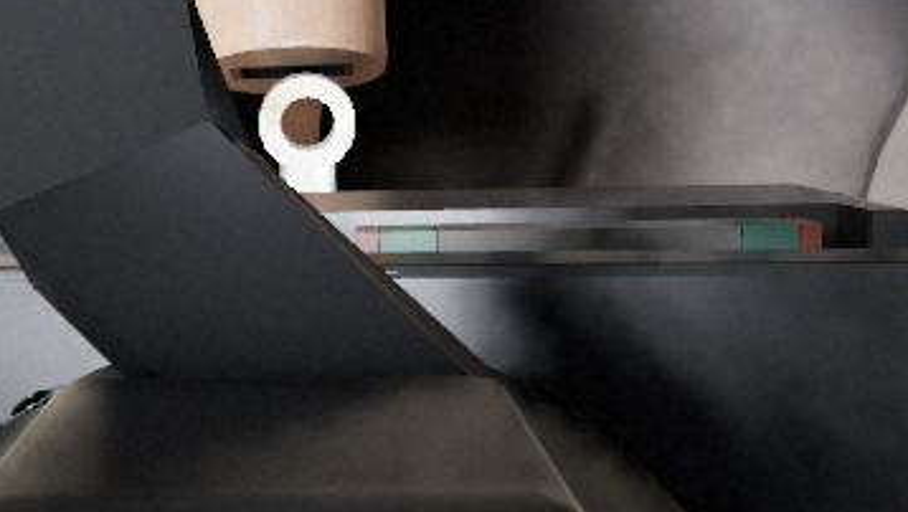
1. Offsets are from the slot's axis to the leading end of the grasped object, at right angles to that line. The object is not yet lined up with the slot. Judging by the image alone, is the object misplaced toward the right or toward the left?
Toward the right

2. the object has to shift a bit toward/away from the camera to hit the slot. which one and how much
away, 5.2 mm

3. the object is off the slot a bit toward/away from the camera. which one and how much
toward, 5.2 mm

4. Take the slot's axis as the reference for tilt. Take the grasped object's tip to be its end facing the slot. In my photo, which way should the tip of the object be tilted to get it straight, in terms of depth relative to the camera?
Away from the camera

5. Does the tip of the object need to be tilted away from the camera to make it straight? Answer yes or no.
yes
